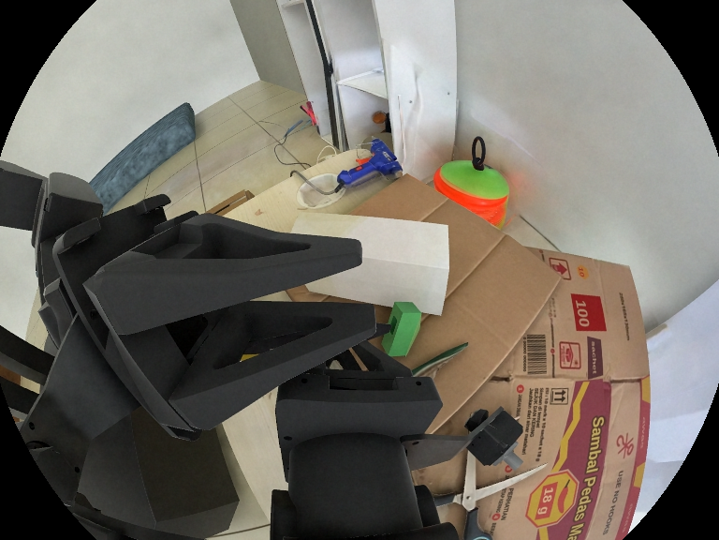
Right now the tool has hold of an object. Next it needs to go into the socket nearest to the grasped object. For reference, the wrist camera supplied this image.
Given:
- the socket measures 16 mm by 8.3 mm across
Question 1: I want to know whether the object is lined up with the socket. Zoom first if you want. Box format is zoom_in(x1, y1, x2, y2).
zoom_in(350, 270, 450, 370)
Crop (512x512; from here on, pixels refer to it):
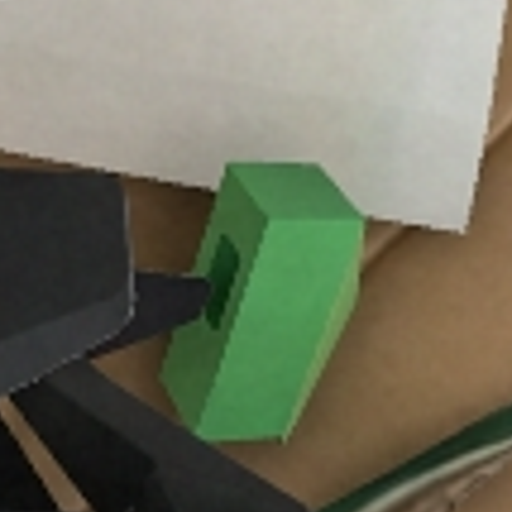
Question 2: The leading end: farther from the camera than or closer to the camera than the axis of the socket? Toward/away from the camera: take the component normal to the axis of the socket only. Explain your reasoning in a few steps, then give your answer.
Leading end at (206, 297), socket at (219, 282)
Gap along the axis ≈ 4.7 mm
Pushed straight in, it lands at (231, 297)
Its miss has a component of 12.1 px closer to the camera
Scale that way ≈ 2.78 px/mm
Offset = 12.1 / 2.78 = 4.4 mm
Final answer: Closer
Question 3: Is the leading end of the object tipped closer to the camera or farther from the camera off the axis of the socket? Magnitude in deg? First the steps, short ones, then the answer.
If it were straight, the object would be seen about 63° from end-on
It's seen about 60° from end-on
Its back end leans 63 - 60 = 3° closer to the camera, so its leading end points farther from the camera
Final answer: 3° farther
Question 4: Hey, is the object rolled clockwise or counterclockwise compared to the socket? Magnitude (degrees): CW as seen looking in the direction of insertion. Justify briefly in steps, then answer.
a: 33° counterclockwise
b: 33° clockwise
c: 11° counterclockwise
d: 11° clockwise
Across its leading end, its midline runs from (201, 290) to (210, 305)
Matched to the socket, that would run from (201, 291) to (211, 303)
So it's rolled about 11° clockwise
Final answer: d
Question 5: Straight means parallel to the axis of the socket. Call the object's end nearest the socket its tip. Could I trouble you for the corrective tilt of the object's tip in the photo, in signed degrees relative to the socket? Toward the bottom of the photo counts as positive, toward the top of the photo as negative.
+7°
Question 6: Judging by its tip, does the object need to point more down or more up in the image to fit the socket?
down
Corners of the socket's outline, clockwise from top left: (222, 229), (242, 256), (215, 334), (198, 306)
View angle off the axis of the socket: 63°
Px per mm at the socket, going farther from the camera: 2.7
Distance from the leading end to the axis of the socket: 5.0 mm
